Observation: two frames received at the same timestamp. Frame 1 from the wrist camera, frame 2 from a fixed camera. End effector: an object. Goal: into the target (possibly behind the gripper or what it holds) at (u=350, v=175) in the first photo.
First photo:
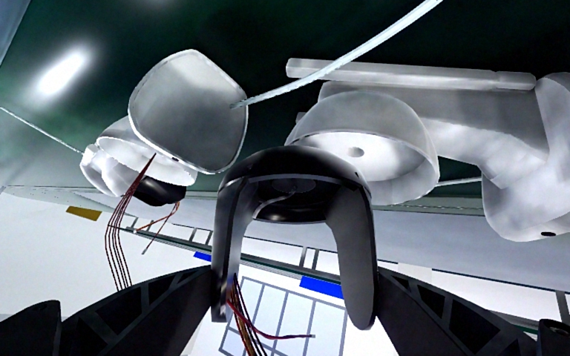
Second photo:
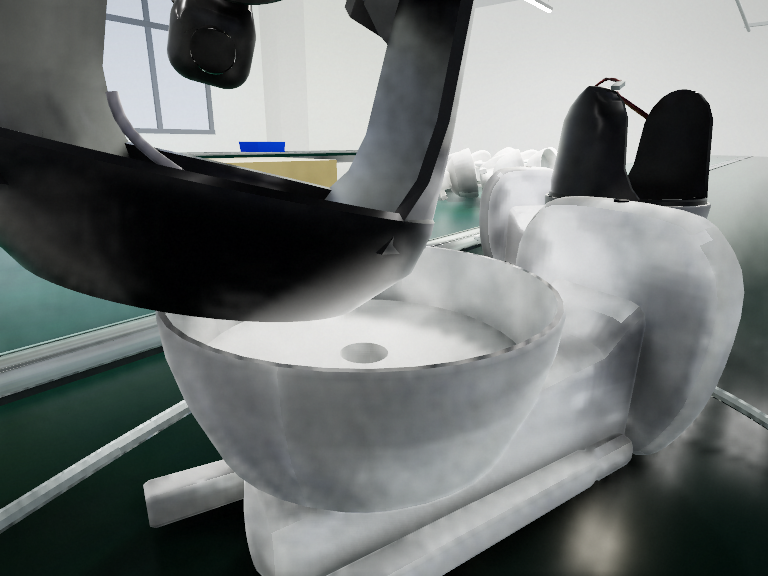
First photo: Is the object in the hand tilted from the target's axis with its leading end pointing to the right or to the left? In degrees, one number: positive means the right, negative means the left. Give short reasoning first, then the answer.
Leading end at (293, 174)
50 mm back along its center line: (292, 259)
If it were straight, that would be at (270, 256)
The difference has a component of 22.5 px to the right
At about 1.9 px/mm, that's 22.5 / 1.9 = 11.8 mm
Its back end leans asin(11.8 / 50) = 14° that way, so its leading end points to the left
Final answer: -14
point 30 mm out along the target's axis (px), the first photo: (343, 222)
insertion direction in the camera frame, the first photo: [0.26, -0.87, 0.42]
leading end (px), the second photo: (208, 268)
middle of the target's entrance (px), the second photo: (364, 286)
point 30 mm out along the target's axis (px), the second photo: (363, 155)
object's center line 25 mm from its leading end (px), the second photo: (227, 145)
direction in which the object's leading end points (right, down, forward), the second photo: [-0.22, 0.95, 0.20]
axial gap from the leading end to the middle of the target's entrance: 7.8 mm
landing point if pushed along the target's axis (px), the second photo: (212, 303)
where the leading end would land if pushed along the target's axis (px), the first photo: (296, 163)
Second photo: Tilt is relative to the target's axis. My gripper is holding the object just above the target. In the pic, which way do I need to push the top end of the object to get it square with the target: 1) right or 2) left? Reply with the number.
2
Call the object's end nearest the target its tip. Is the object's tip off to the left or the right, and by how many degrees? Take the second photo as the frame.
The left, 13°
